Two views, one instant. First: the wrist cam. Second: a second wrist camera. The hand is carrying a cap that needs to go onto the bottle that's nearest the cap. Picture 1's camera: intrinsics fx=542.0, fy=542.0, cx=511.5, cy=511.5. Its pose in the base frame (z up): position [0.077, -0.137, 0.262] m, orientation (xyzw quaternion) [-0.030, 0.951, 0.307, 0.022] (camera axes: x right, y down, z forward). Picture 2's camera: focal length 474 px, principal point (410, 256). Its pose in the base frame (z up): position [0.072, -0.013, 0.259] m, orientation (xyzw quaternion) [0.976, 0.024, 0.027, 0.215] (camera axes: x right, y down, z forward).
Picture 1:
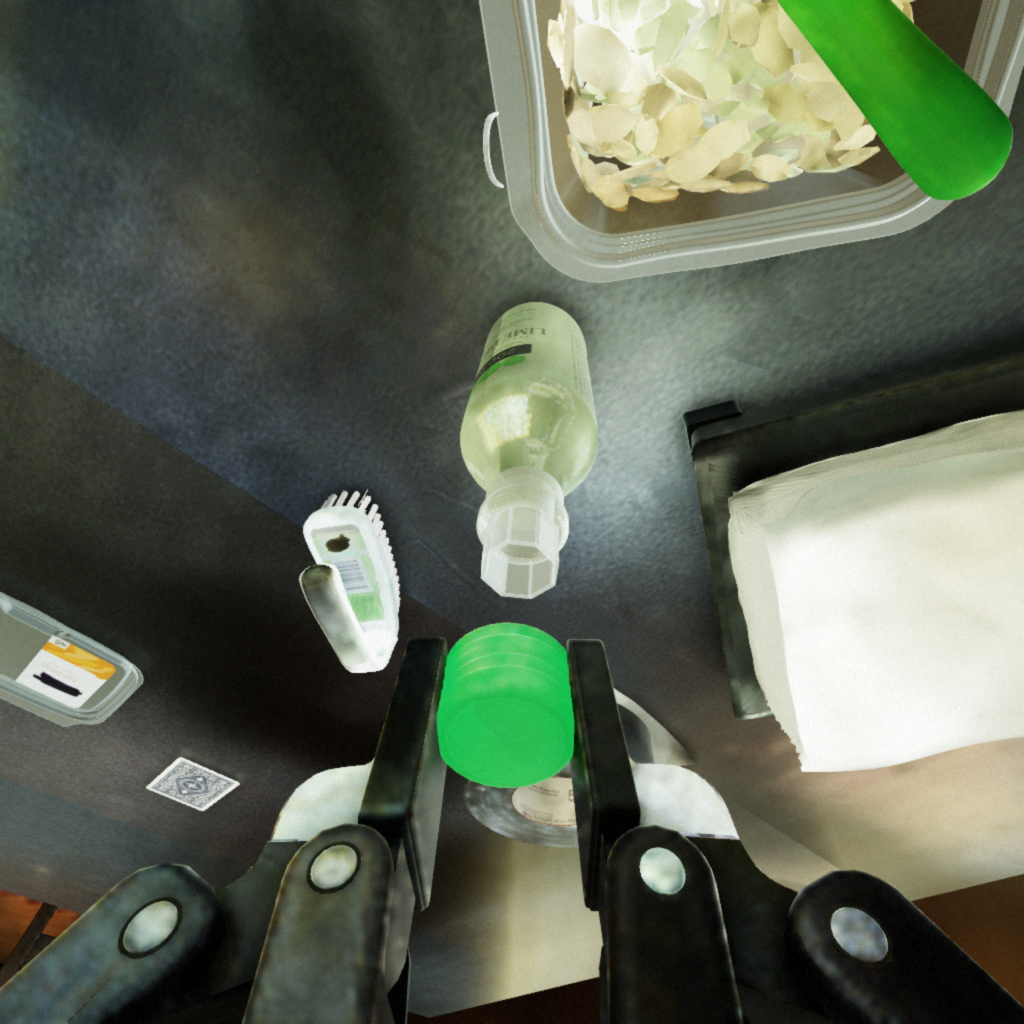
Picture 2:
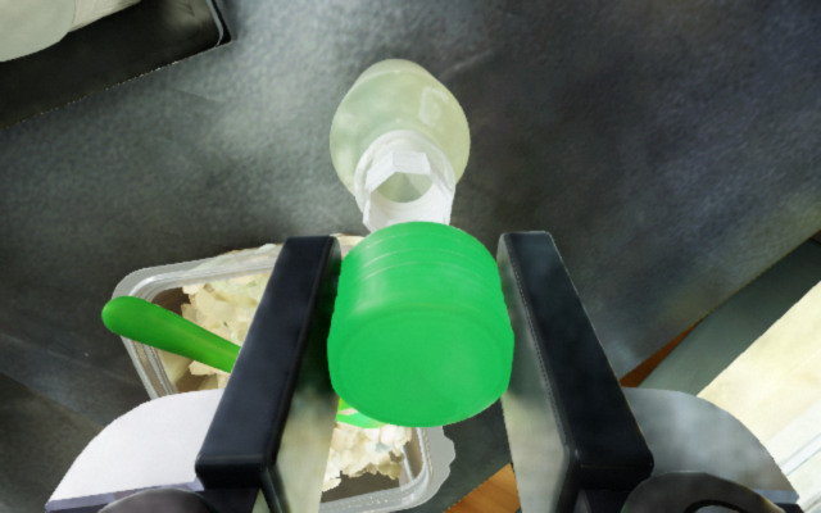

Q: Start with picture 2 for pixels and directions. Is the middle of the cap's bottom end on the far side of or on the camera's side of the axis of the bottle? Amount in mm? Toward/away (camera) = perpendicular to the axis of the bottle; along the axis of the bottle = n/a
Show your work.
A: Picture 2: leading end at (417, 285), bottle at (407, 209)
Picture 1: leading end at (509, 668), bottle at (519, 570)
Let g be the gap along the axis, d the offset away from picture 2's camera, and s the offset to the right in picture 2
s ≈ 0.3 mm
In picture 2 it looks 12.0 mm out along the axis: 0.33 g + 0.94 d = 12.0
In picture 1 it looks 19.6 mm out along the axis: 0.67 g - 0.73 d + 0.13 s = 19.6
Solving: g = 31.2 mm, d = 1.8 mm
=> Far side, 1.8 mm
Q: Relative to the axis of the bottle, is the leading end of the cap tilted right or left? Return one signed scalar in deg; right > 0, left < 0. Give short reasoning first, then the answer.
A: Leading end at (417, 285)
10 mm back along its center line: (419, 329)
If it were straight, that would be at (421, 319)
The difference has a component of 3.3 px left
At about 7.18 px/mm, that's 3.3 / 7.18 = 0.5 mm
Its back end leans asin(0.5 / 10) = 3° that way, so its leading end points right
=> 3
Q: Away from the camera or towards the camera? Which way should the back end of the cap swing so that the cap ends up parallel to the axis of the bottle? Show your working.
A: Leading end at (417, 285)
10 mm back along its center line: (419, 329)
If it were straight, that would be at (421, 319)
The difference has a component of 9.7 px away from the camera
At about 6.06 px/mm, that's 9.7 / 6.06 = 1.6 mm
Its back end leans asin(1.6 / 10) = 9° that way, so its leading end points towards the camera
=> Towards
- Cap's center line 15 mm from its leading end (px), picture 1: (505, 729)
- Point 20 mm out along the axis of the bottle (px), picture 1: (514, 632)
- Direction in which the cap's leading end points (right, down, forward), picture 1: [0.03, -0.44, 0.90]
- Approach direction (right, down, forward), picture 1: [0.06, -0.58, 0.81]
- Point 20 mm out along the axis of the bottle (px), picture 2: (411, 246)
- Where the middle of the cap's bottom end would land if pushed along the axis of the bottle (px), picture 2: (409, 216)
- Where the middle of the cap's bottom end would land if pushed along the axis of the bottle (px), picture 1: (517, 565)
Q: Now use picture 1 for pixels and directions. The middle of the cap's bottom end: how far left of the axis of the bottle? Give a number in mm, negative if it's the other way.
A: 0.6
